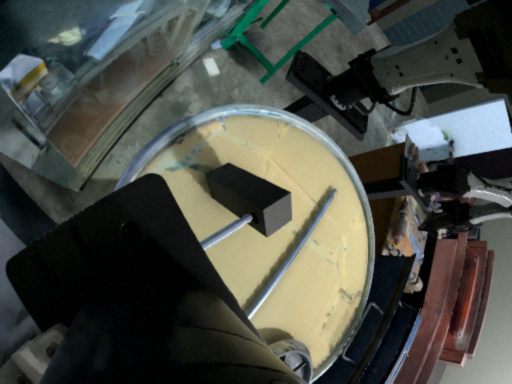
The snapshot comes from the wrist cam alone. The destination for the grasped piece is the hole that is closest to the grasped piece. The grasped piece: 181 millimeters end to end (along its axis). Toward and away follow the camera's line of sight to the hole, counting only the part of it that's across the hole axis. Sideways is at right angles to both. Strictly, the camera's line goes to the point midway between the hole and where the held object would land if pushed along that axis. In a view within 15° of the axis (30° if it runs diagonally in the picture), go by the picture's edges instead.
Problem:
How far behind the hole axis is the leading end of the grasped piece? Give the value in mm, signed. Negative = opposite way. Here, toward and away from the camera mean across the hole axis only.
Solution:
-3

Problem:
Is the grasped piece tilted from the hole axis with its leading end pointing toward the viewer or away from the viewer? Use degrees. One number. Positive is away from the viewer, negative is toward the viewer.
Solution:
-7

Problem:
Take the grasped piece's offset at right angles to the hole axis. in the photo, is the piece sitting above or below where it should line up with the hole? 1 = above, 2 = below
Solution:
1

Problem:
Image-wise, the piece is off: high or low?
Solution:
High

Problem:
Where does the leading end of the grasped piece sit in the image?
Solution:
[250, 216]

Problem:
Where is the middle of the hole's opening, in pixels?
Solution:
[254, 217]

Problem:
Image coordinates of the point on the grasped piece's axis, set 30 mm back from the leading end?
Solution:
[217, 236]

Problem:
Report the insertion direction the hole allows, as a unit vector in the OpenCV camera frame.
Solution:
[0.76, -0.44, 0.49]

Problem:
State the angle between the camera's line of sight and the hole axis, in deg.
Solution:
64°

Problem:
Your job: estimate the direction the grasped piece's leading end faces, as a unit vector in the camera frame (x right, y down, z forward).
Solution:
[0.79, -0.47, 0.39]

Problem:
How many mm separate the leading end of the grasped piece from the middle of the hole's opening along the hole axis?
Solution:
3 mm

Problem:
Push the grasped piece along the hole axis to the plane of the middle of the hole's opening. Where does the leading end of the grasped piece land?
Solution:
[253, 214]

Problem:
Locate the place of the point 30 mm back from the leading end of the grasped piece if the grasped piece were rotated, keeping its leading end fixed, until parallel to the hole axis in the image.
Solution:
[218, 236]
